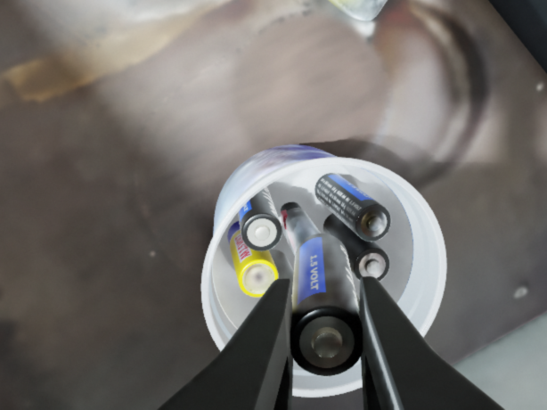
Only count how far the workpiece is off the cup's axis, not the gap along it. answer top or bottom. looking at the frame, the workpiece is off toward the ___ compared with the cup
top
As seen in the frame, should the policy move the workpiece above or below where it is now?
Below
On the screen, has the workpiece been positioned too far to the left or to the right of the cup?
It has been positioned too far to the left.
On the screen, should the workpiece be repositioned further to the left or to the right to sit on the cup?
It should be repositioned further to the right.
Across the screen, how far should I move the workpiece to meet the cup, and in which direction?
9.6 mm to the right
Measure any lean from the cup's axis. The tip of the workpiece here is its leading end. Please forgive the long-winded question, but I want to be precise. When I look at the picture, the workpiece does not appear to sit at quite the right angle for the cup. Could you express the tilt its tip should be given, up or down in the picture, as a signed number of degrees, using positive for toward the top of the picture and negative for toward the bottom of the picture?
+3°
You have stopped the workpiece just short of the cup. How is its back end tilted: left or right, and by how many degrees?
Left, 12°
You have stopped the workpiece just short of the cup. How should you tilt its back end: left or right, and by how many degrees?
Right, 12°
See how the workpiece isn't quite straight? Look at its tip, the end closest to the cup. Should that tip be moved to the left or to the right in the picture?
Left
